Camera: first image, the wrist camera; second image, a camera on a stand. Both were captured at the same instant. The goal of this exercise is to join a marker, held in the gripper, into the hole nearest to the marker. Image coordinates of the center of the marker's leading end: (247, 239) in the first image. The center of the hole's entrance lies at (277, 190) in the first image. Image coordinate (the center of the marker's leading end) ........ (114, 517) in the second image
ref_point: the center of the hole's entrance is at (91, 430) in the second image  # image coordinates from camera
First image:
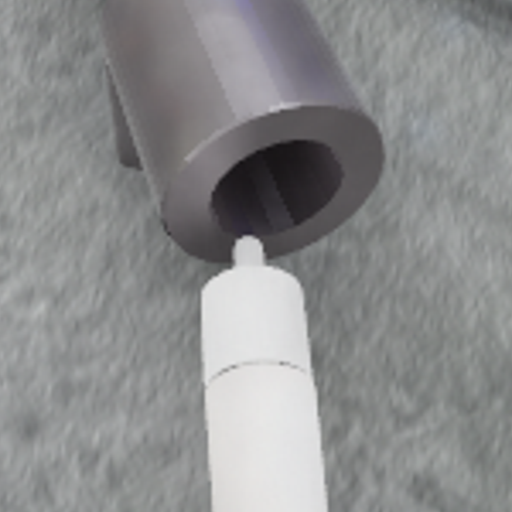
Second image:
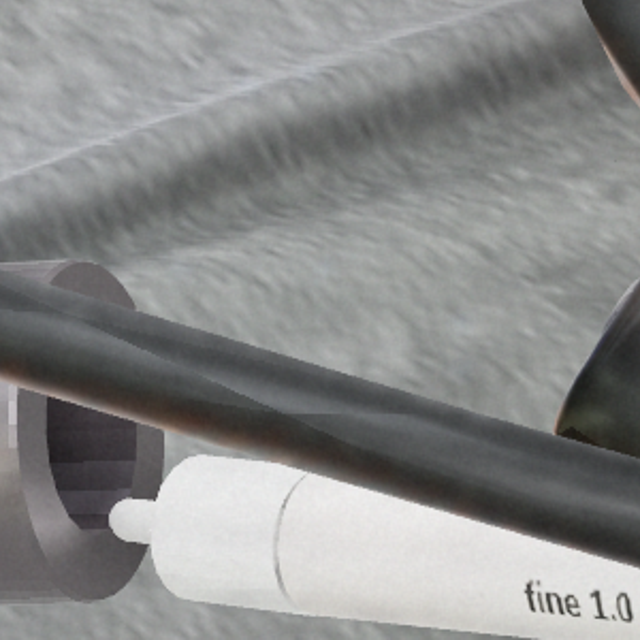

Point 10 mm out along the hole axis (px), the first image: (306, 255)
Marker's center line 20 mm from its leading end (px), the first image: (258, 378)
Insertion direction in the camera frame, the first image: [-0.36, -0.75, 0.56]
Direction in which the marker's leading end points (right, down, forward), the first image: [-0.10, -0.76, 0.65]
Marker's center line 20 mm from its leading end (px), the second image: (305, 540)
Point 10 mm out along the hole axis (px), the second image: (201, 426)
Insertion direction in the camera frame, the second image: [-0.89, 0.06, 0.46]
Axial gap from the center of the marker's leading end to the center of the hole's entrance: 1.7 mm
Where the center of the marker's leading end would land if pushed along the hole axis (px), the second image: (96, 518)
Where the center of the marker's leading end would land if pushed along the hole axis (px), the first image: (243, 229)

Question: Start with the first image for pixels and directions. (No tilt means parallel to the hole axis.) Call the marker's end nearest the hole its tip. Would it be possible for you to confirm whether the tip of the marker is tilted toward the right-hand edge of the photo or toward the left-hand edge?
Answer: It is tilted toward the right-hand edge.

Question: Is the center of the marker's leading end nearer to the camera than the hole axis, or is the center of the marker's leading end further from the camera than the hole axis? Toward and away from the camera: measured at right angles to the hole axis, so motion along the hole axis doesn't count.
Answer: Further

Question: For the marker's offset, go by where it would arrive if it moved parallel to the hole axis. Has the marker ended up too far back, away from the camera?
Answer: Yes

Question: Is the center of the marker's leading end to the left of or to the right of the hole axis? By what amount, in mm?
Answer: 5.7 mm left

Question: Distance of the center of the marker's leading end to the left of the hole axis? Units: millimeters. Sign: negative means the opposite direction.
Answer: 5.7

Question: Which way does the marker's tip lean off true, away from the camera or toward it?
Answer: Away

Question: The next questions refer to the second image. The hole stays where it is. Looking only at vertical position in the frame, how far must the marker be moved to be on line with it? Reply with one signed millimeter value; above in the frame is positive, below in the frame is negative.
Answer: +7.2 mm

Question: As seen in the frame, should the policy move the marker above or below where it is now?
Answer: Above
